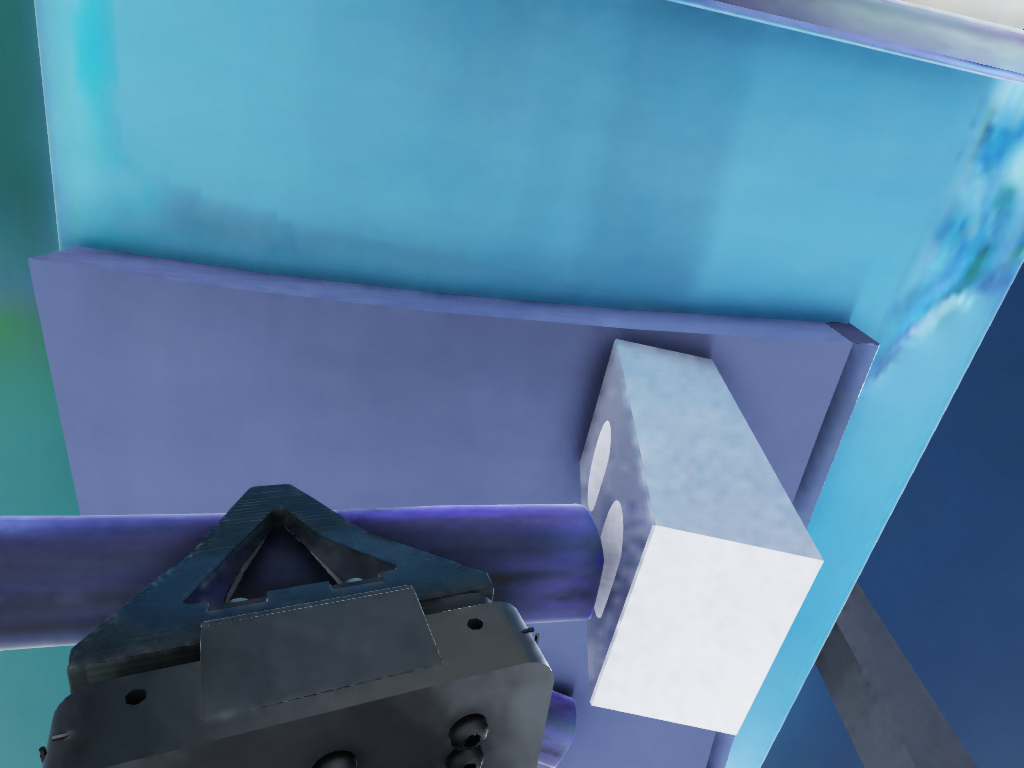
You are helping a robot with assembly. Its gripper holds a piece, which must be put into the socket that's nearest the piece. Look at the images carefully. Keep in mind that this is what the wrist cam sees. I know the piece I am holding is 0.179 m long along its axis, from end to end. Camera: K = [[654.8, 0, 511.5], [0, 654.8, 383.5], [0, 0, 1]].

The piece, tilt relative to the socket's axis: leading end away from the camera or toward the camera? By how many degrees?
Away, 11°
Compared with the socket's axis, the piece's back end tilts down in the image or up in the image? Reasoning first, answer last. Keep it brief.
Leading end at (584, 560)
50 mm back along its center line: (419, 566)
If it were straight, that would be at (423, 526)
The difference has a component of 39.0 px down in the image
At about 3.52 px/mm, that's 39.0 / 3.52 = 11.1 mm
Its back end leans asin(11.1 / 50) = 13° that way, so its leading end points up in the image
So: Down
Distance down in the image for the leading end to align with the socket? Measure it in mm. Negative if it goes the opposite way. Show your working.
Leading end at (584, 560), socket at (607, 557)
Gap along the axis ≈ 6.2 mm
Pushed straight in, it lands at (604, 564)
Its miss has a component of 7.3 px down in the image
Scale that way ≈ 3.4 px/mm
Offset = 7.3 / 3.4 = 2.1 mm
So: -2.1
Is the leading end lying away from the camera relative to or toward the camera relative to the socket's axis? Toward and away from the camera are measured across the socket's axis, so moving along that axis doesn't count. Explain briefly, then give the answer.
Leading end at (584, 560), socket at (607, 557)
Gap along the axis ≈ 6.2 mm
Pushed straight in, it lands at (604, 564)
Its miss has a component of 1.5 px away from the camera
Scale that way ≈ 0.68 px/mm
Offset = 1.5 / 0.68 = 2.2 mm
So: Away
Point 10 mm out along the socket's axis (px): (575, 551)
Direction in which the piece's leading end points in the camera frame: [0.97, 0.03, 0.24]
